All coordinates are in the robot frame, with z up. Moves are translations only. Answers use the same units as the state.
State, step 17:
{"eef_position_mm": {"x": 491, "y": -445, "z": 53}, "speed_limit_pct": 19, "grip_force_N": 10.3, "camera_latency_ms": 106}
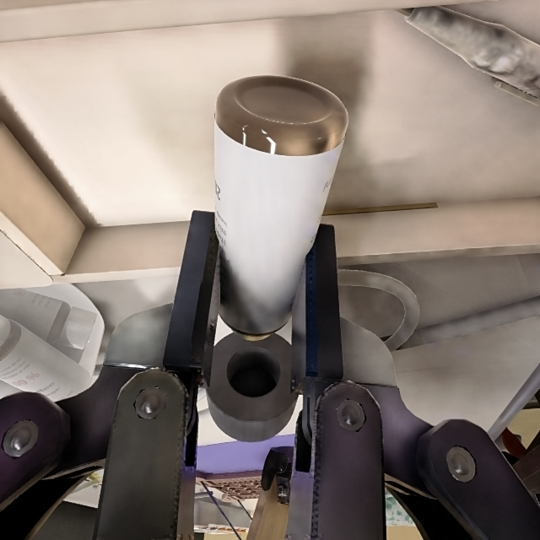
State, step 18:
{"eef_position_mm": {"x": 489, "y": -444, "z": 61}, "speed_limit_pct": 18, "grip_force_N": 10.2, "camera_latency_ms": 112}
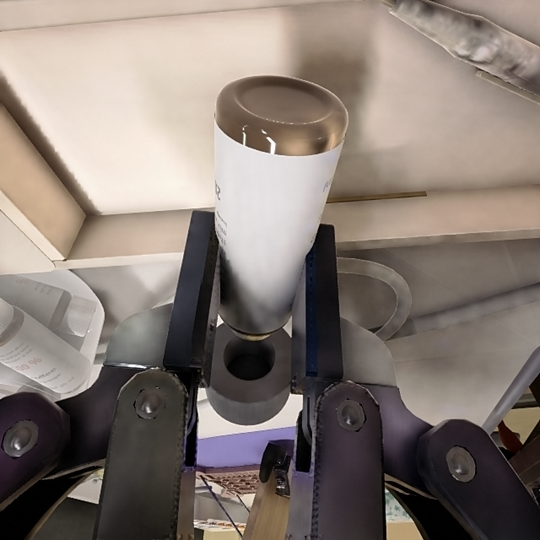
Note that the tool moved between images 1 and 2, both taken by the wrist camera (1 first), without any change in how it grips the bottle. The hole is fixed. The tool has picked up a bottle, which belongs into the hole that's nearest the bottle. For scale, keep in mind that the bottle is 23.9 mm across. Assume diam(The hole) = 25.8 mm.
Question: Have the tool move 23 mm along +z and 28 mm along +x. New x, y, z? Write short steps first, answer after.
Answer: Now at {"x": 489, "y": -444, "z": 61}
Move by {"x": 28, "y": 0, "z": 23}
x: 489 + 28 = 517
y: -444 + 0 = -444
z: 61 + 23 = 84
So: {"x": 517, "y": -444, "z": 84}
